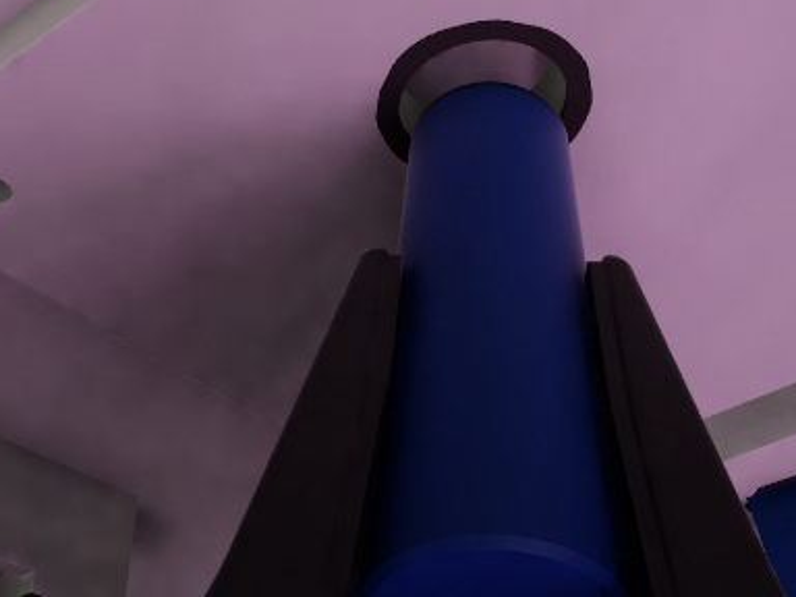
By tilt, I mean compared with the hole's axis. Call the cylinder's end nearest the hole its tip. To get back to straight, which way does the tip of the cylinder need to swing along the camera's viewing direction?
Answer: Toward the camera
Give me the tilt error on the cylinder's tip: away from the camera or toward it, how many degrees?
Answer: Away from the camera, 14°
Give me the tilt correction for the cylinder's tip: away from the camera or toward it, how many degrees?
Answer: Toward the camera, 14°
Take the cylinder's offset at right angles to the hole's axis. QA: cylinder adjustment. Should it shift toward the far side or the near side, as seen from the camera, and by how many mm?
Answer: Near side, 1.9 mm
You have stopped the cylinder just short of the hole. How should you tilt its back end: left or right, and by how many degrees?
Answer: Right, 6°
